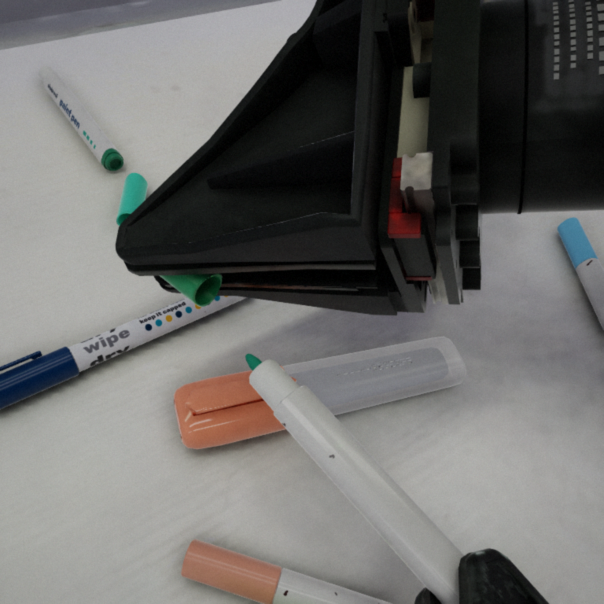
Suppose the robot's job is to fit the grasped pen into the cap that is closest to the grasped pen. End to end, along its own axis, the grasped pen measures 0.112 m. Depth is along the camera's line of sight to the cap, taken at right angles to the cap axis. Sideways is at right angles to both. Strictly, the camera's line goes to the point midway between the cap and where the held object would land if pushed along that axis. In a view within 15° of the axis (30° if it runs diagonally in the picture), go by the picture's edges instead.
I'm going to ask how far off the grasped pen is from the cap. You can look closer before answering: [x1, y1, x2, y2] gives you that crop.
[100, 250, 330, 480]
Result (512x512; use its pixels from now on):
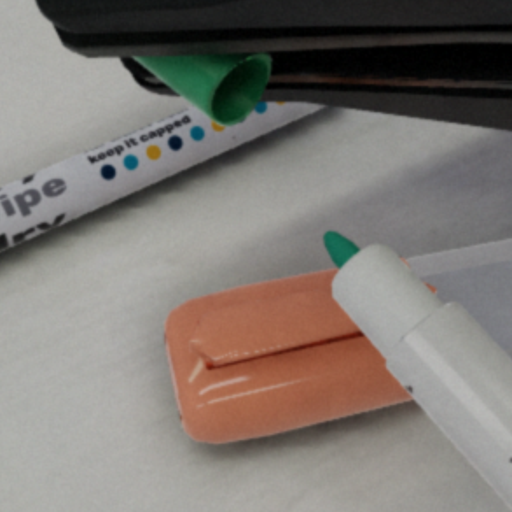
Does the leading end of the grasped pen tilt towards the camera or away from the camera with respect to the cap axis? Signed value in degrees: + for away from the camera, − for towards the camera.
-5.0
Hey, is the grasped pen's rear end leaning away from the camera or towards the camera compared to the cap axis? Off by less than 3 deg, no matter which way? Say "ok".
Away
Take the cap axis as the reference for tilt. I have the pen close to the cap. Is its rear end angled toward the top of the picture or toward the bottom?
Bottom
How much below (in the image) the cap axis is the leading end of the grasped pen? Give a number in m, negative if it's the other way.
0.008
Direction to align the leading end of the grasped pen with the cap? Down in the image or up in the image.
Up
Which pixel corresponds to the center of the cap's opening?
(240, 90)
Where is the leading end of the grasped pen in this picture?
(326, 233)
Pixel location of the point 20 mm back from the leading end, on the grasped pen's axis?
(429, 347)
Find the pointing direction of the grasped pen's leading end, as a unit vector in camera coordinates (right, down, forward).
[-0.66, -0.66, 0.35]
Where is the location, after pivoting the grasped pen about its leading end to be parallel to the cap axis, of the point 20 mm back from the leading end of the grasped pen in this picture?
(442, 326)
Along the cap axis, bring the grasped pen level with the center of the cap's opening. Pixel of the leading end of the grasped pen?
(205, 136)
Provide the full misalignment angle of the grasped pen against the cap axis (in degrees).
9.9
